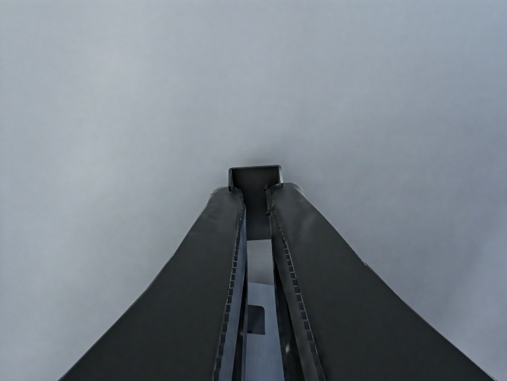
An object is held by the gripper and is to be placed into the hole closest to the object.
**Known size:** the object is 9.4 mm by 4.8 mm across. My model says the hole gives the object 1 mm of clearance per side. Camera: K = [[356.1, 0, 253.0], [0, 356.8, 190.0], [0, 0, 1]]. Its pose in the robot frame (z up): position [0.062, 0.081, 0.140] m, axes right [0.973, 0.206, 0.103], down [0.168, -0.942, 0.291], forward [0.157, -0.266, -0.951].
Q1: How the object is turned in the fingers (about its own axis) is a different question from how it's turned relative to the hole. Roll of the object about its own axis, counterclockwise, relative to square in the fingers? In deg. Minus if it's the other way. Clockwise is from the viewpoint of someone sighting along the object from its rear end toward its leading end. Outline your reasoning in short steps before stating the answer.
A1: Across its leading end, its midline runs from x=238, y=248 to x=281, y=246
Square in the fingers, that would run from x=238, y=248 to x=281, y=246
So it's rolled about 0°
So: 0
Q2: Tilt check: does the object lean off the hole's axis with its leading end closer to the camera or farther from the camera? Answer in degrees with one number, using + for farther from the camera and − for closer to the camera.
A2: 6
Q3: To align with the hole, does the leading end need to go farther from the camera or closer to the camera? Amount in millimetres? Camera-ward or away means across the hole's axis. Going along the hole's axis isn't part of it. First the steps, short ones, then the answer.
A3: Leading end at x=260, y=247, hole at x=240, y=317
Gap along the axis ≈ 14.1 mm
Pushed straight in, it lands at x=246, y=281
Its miss has a component of 34.7 px farther from the camera
Scale that way ≈ 3.82 px/mm
Offset = 34.7 / 3.82 = 9.1 mm
So: 9.1 mm closer
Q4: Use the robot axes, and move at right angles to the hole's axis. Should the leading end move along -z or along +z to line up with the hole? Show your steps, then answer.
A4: Move right ≈ 2.0 mm, along [0.94, -0.15, 0.30]
Move farther from the camera ≈ -9.1 mm, along [0.33, 0.43, -0.84]
z: 2.0 × 0.3 + -9.1 × -0.84 = 8.2 mm
So: +z
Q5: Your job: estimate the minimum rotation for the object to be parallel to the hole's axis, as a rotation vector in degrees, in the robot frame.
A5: [-1, 8, -15]
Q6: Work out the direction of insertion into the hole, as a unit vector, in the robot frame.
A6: [0.00, -0.89, -0.46]
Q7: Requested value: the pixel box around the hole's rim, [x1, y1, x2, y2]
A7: [213, 300, 265, 335]
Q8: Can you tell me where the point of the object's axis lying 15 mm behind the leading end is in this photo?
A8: x=256, y=199
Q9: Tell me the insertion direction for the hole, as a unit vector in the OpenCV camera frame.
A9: [-0.23, 0.70, 0.67]
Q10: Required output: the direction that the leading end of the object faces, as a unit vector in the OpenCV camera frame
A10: [0.05, 0.71, 0.70]
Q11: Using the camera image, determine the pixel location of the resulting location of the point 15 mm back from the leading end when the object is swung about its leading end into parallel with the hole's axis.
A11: x=279, y=199
